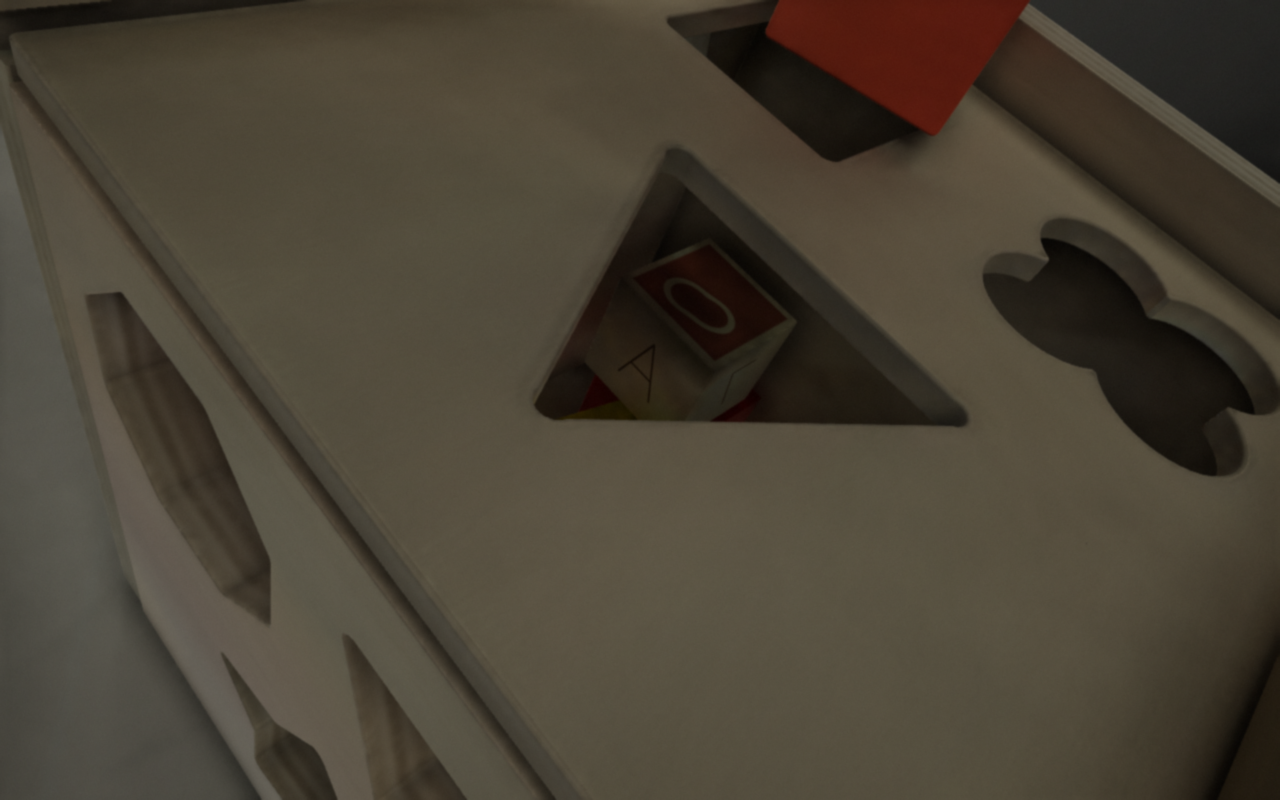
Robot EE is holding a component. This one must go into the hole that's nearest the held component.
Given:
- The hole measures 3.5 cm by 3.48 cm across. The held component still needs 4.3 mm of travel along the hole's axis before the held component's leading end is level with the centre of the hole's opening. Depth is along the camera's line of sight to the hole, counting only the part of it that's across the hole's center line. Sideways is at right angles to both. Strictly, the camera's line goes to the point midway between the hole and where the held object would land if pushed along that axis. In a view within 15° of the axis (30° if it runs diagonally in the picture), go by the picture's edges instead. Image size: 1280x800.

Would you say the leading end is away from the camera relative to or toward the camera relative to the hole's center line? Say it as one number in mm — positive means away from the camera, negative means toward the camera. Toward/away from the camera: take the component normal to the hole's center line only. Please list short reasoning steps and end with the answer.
Leading end at (874, 56), hole at (812, 69)
Gap along the axis ≈ 4.3 mm
Pushed straight in, it lands at (859, 81)
Its miss has a component of 12.3 px away from the camera
Scale that way ≈ 2.81 px/mm
Offset = 12.3 / 2.81 = 4.4 mm
Final answer: 4.4

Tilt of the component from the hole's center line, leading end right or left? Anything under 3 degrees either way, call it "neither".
neither

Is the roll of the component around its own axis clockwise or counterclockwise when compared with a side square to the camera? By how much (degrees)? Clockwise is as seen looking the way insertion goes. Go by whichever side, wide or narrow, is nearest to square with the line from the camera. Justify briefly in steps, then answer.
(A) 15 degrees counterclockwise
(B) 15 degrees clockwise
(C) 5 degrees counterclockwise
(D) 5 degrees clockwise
Across its leading end, its midline runs from (794, 9) to (955, 104)
Square to the camera, that would run from (792, 11) to (956, 101)
So it's rolled about 5° clockwise
Final answer: D

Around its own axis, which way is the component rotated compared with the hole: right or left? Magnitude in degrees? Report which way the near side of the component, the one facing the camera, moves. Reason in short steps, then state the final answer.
Across its leading end, its midline runs from (794, 9) to (955, 104)
Matched to the hole, that would run from (807, 3) to (945, 112)
So it's rolled about 18° right
Final answer: Right, 18 degrees

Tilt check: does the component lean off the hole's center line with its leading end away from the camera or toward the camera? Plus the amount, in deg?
0 degrees

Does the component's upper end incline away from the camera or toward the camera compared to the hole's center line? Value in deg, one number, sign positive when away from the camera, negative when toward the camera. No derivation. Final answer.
0
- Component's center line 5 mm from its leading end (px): (891, 26)
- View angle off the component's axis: 68 degrees
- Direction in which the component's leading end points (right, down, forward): [-0.31, 0.60, 0.74]
